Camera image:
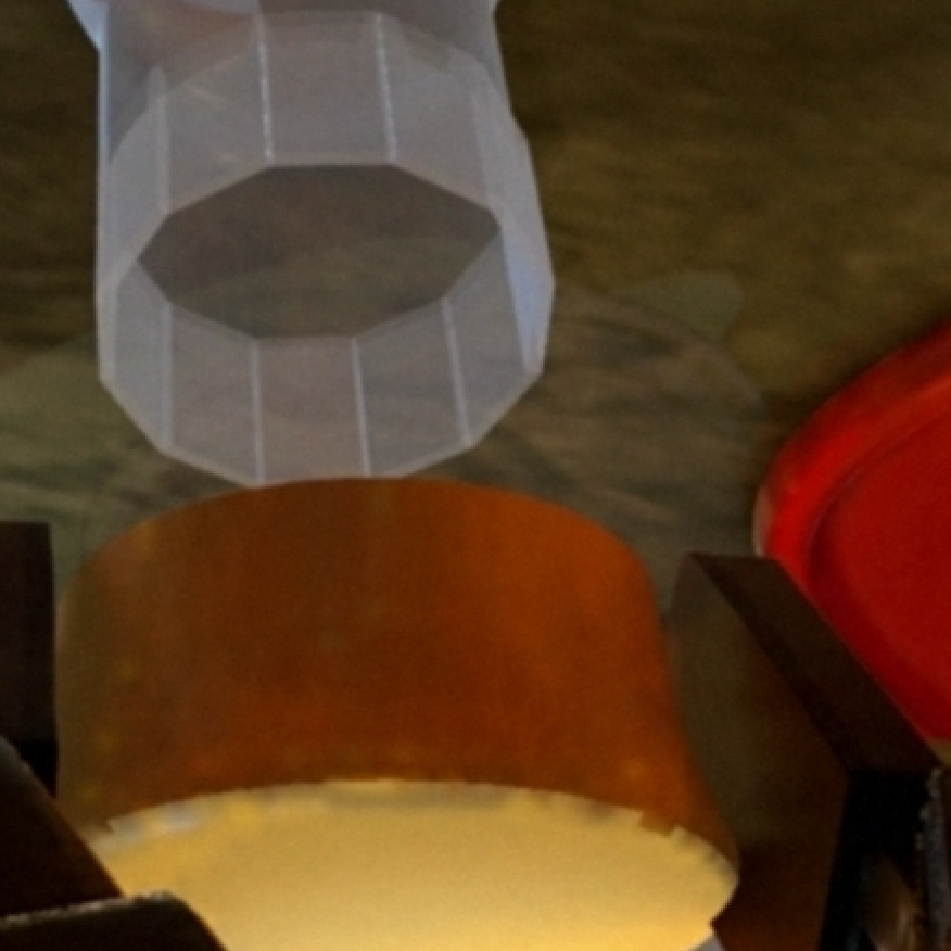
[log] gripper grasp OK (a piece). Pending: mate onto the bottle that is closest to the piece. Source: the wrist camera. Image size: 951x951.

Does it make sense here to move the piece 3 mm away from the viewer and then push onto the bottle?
No. Swing the piece's back end 2° to the right and 15° toward the viewer, pivoting on its leading end. Then make that move, and push it straight on.

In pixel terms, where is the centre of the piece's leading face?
(353, 620)

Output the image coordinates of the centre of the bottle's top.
(324, 330)

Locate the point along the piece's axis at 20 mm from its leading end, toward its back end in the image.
(363, 870)

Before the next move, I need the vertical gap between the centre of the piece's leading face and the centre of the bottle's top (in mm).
37 mm

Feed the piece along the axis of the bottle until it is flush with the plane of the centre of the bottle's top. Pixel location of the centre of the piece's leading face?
(326, 300)

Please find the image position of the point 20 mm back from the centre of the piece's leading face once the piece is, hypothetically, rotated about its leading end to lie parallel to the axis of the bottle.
(371, 835)

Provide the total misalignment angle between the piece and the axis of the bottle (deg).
15°
